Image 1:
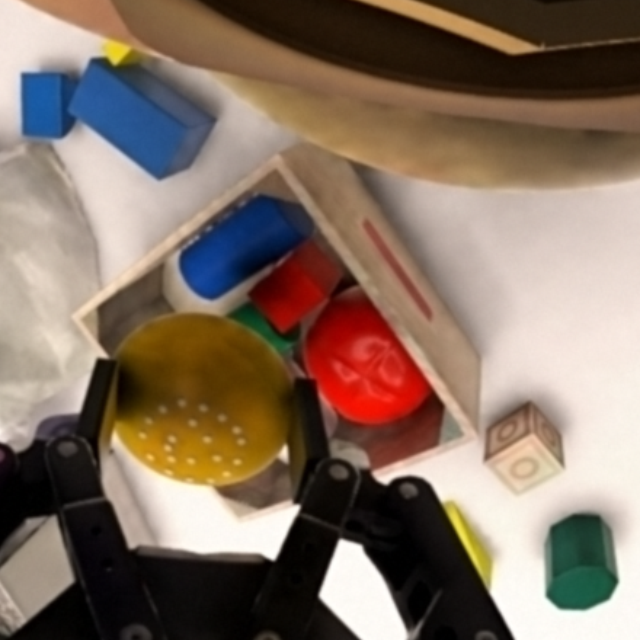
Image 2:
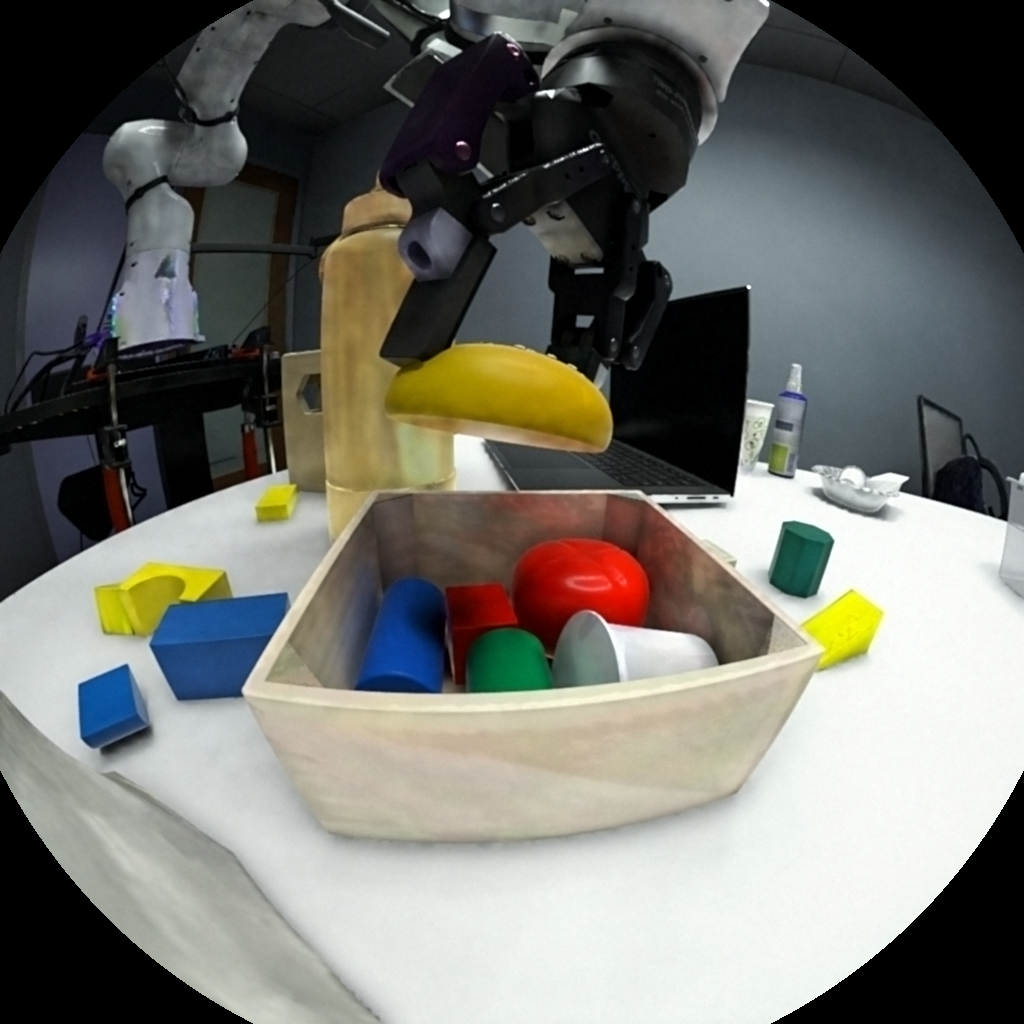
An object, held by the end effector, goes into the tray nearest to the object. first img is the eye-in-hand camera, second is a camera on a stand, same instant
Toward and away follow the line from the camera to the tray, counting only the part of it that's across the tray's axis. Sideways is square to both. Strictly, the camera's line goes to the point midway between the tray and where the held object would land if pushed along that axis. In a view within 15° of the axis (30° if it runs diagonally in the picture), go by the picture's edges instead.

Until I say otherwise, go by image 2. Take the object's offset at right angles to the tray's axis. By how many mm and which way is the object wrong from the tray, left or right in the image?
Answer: 13.0 mm left

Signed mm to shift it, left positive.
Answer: -13.0 mm

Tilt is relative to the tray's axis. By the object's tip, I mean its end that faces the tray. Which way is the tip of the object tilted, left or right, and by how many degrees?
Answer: Left, 7 degrees

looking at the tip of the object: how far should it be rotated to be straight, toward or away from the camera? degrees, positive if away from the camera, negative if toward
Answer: +13°

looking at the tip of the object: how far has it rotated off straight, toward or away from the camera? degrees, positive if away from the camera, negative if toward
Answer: -13°

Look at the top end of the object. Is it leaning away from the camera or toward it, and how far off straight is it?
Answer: Away from the camera, 13 degrees
